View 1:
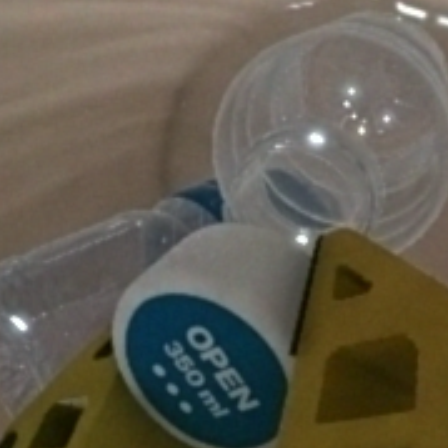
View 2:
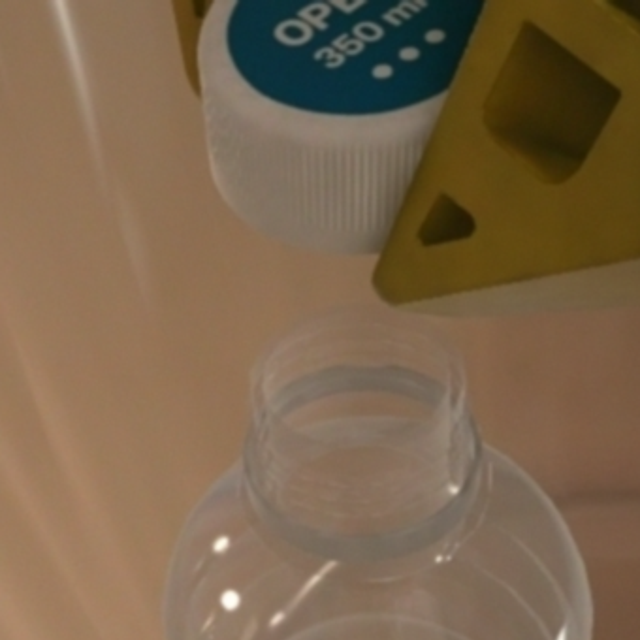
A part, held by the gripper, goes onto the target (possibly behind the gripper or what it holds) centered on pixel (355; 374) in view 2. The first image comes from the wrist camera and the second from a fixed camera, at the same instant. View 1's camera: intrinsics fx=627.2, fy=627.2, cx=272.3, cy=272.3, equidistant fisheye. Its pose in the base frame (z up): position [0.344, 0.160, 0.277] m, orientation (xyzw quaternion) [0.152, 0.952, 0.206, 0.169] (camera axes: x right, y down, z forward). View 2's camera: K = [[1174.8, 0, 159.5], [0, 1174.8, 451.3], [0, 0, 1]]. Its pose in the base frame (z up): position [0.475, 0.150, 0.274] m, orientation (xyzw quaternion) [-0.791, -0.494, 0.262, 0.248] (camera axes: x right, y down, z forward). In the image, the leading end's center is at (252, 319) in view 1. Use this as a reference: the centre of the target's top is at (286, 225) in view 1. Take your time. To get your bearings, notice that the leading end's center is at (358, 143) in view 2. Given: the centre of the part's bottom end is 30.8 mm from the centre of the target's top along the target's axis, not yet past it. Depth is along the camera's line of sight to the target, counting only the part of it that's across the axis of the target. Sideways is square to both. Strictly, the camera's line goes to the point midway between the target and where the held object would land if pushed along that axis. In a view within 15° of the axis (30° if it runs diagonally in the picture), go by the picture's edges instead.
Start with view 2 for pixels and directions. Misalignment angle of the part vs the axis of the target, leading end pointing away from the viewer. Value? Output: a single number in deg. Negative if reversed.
9
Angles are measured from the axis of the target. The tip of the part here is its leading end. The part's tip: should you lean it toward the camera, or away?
toward
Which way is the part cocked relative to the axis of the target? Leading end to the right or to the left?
left
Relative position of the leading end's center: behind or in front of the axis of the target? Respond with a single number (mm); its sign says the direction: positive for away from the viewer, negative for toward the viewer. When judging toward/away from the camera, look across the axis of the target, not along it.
2.6
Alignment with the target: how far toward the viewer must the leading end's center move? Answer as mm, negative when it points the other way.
2.6
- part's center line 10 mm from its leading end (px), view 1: (220, 357)
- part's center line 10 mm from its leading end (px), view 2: (358, 64)
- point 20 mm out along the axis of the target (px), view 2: (346, 244)
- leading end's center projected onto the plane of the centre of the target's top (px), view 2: (370, 358)
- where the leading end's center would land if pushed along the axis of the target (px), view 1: (299, 236)
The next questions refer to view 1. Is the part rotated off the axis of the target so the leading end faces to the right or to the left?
right
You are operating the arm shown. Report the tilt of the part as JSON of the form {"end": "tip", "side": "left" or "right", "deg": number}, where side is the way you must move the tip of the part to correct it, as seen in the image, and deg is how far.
{"end": "tip", "side": "left", "deg": 7}
